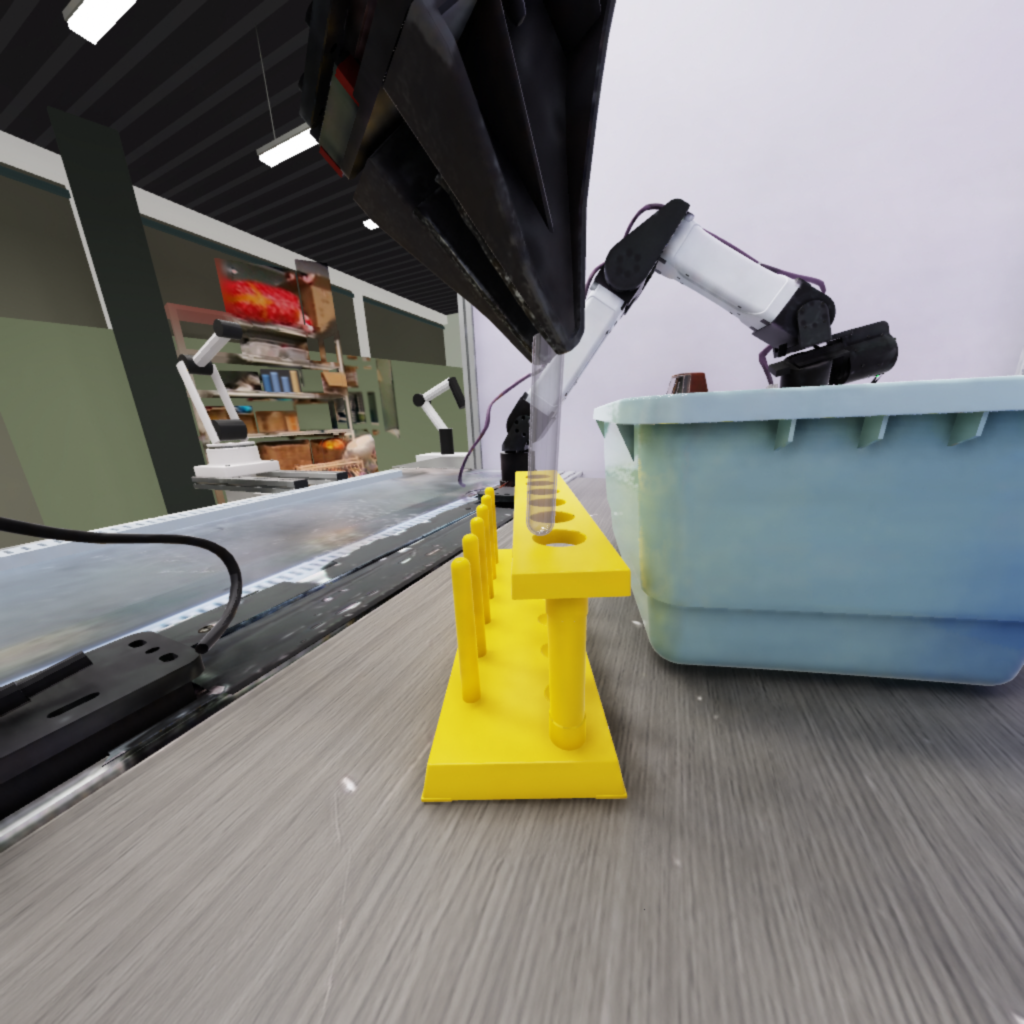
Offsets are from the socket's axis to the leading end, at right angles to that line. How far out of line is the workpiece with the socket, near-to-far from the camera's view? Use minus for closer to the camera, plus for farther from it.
-3.9 mm
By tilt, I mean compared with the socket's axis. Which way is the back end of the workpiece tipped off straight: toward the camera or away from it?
The back end is tipped away from the camera.
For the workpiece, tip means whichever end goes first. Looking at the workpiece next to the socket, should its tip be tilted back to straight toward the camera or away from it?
Its tip should be tilted back away from the camera.
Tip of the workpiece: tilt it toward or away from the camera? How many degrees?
Away, 6°
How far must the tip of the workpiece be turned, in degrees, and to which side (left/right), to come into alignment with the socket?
4 degrees, right
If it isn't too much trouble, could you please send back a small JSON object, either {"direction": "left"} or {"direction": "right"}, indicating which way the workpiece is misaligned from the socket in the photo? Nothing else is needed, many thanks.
{"direction": "left"}
